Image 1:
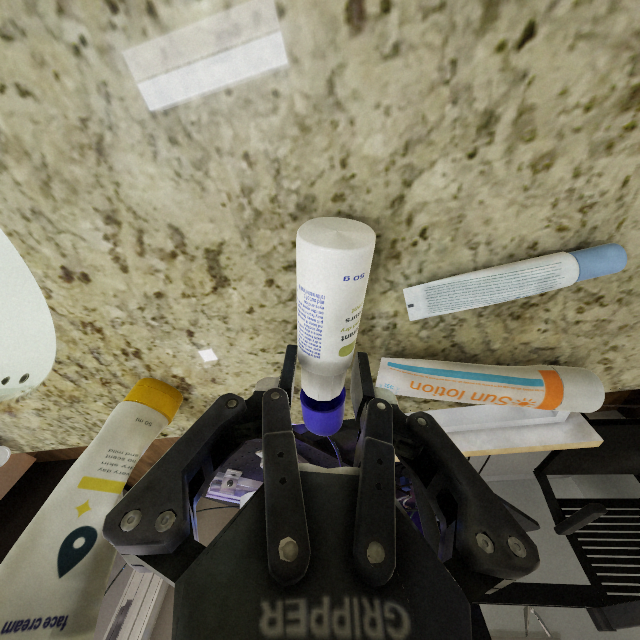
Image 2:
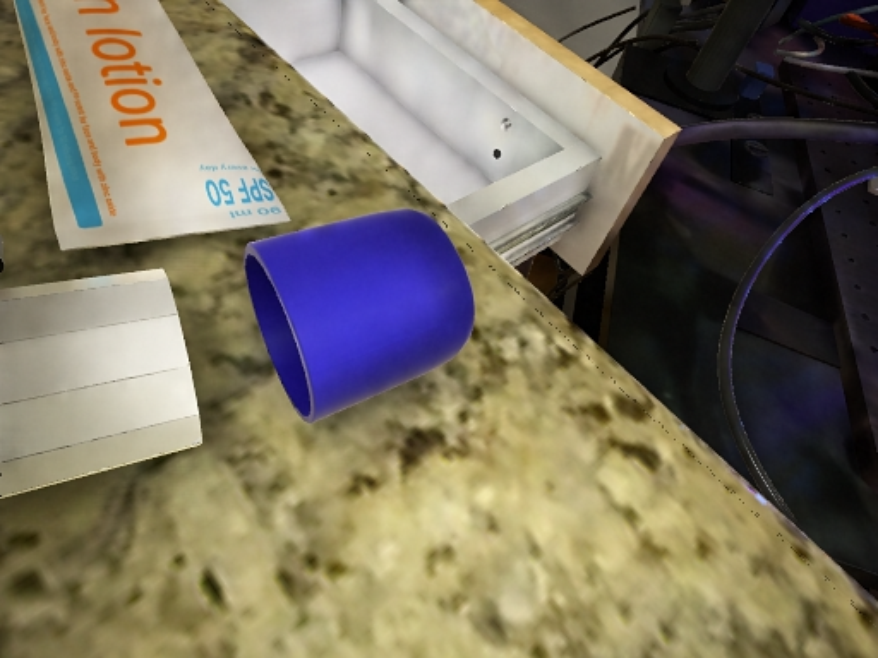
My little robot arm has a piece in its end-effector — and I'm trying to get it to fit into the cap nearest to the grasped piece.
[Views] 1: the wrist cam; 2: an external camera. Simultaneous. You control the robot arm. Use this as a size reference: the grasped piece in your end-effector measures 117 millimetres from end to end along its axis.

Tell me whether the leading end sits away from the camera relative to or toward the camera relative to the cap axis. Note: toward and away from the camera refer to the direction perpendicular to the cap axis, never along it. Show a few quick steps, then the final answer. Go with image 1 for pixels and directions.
Image 1: leading end at (322, 381), cap at (322, 393)
Image 2: leading end at (182, 358), cap at (277, 336)
Let g be the gap along the axis, d the offset away from image 1's camera, and s the offset to the right in image 1
s ≈ -0.3 mm
In image 1 it looks 8.1 mm out along the axis: 0.61 g + 0.79 d = 8.1
In image 2 it looks 16.9 mm out along the axis: 0.99 g + 0.13 d + 0.1 s = 16.9
Solving: g = 17.5 mm, d = -3.3 mm
=> Toward
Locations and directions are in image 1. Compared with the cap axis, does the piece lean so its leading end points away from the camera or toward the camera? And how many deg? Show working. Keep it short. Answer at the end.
If it were straight, the piece would be seen about 40° from end-on
It's seen about 34° from end-on
Its back end leans 40 - 34 = 6° toward the camera, so its leading end points away from the camera
=> Away, 6 degrees
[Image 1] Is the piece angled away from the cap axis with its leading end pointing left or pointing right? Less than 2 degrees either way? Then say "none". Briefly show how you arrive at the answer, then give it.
Leading end at (322, 381)
50 mm back along its center line: (326, 335)
If it were straight, that would be at (320, 330)
The difference has a component of 5.8 px right
At about 1.58 px/mm, that's 5.8 / 1.58 = 3.7 mm
Its back end leans asin(3.7 / 50) = 4° that way, so its leading end points left
=> Left
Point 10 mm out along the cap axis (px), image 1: (322, 384)
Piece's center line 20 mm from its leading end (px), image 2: (51, 384)
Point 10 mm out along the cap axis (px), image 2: (226, 353)
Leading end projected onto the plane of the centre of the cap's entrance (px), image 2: (276, 327)
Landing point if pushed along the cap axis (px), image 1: (322, 396)
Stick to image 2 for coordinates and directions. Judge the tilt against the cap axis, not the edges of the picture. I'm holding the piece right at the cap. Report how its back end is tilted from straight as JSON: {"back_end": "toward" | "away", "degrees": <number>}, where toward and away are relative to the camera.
{"back_end": "toward", "degrees": 2}
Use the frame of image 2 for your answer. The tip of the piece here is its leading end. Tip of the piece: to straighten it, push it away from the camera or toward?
Toward
